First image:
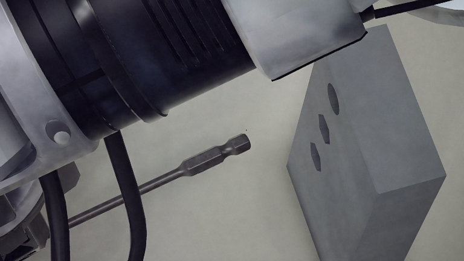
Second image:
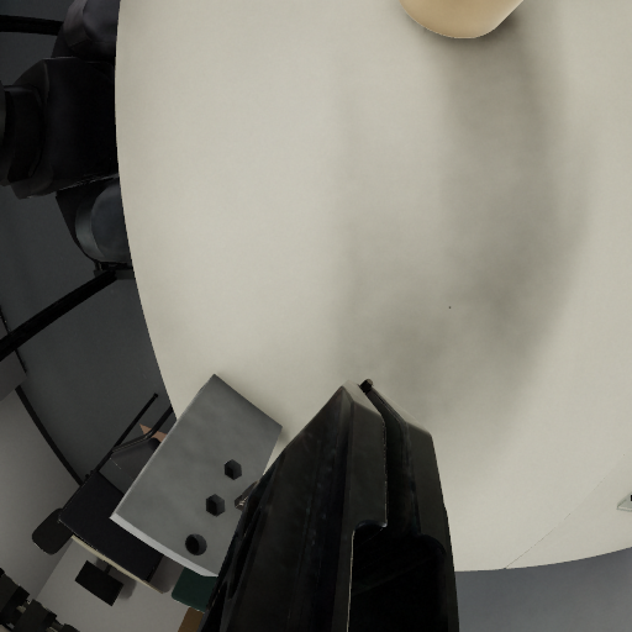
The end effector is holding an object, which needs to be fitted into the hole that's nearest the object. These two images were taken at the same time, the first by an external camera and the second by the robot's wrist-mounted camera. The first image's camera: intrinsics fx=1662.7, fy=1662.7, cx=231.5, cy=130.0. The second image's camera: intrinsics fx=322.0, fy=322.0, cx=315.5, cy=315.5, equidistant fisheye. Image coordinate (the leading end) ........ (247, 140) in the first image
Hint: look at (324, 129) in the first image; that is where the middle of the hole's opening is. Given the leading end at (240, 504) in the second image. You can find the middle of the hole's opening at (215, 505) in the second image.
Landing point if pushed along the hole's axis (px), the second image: (214, 513)
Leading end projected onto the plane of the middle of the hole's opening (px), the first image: (324, 119)
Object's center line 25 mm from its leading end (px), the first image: (187, 168)
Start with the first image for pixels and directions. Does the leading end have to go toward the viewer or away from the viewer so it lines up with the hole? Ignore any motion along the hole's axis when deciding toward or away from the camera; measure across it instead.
Away
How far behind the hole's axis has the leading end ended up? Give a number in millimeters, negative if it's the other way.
-3.7
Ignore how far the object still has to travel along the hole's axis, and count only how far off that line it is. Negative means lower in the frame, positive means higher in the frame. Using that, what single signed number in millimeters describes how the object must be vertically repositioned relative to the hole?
-3.3 mm
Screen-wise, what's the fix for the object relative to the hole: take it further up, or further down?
Take it further down on the screen.
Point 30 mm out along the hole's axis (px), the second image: (240, 495)
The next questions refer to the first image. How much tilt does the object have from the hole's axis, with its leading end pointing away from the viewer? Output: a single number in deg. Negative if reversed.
1
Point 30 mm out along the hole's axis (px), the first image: (248, 149)
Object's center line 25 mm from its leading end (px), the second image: (260, 487)
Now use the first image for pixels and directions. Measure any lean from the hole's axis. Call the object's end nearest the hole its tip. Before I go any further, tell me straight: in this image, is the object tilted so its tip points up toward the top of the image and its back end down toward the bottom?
Yes
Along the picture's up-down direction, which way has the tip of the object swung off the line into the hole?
Upward
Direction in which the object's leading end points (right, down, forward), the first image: [0.89, -0.41, 0.21]
